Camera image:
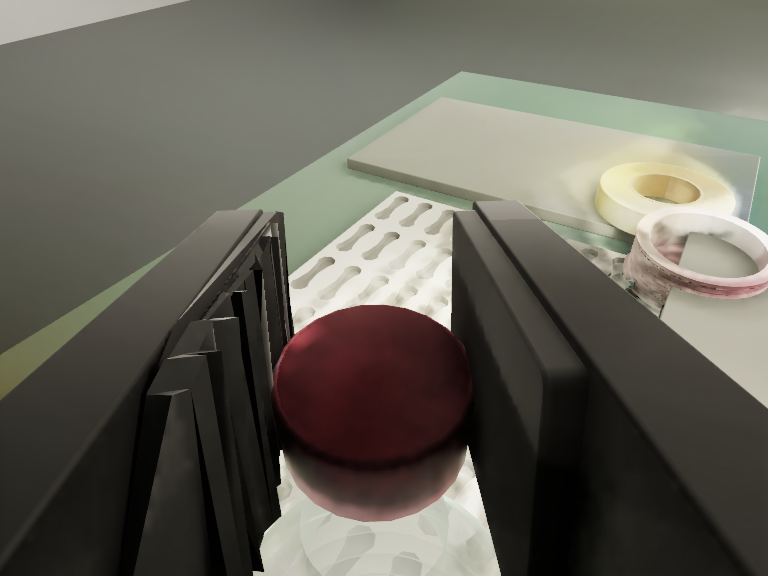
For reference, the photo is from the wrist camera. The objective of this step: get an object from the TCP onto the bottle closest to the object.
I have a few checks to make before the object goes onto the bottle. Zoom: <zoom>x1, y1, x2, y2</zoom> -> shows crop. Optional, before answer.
<zoom>200, 196, 580, 576</zoom>
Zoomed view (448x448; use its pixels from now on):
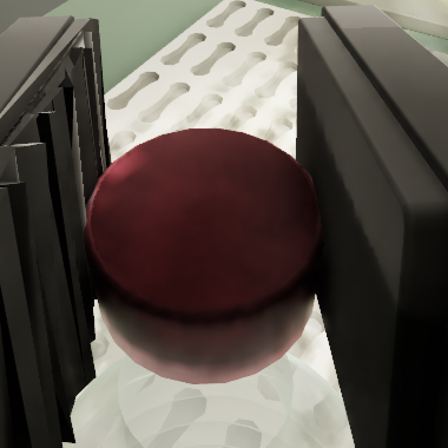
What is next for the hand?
Tilt the object's top 6° further from the camera, pivoting on its leading end. Move the object 0.6 mm to the left and 3.9 mm nearer to the camera. Then slide it straight on.
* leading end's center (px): [206, 282]
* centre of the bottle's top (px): [205, 378]
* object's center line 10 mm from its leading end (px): [204, 230]
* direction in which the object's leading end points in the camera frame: [0.01, 0.73, 0.69]
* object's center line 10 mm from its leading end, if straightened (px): [205, 223]
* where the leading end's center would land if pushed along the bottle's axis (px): [208, 350]
